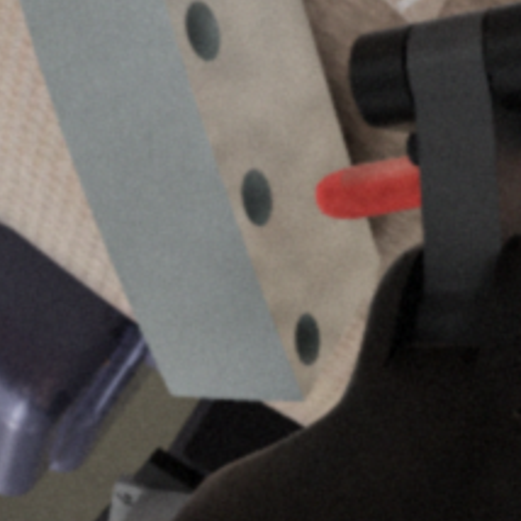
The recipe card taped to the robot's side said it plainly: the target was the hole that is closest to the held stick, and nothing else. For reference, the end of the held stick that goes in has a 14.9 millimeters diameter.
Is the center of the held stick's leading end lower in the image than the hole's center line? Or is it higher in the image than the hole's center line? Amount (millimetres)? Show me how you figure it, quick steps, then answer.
Leading end at (322, 198), hole at (257, 197)
Gap along the axis ≈ 20.2 mm
Pushed straight in, it lands at (261, 205)
Its miss has a component of 8.4 px toward the bottom of the picture
Scale that way ≈ 3.35 px/mm
Offset = 8.4 / 3.35 = 2.5 mm
Answer: Lower, 2.5 mm
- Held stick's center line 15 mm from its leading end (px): (371, 190)
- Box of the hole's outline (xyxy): [241, 168, 272, 226]
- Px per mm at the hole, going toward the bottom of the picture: 3.4
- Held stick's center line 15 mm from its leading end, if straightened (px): (371, 191)
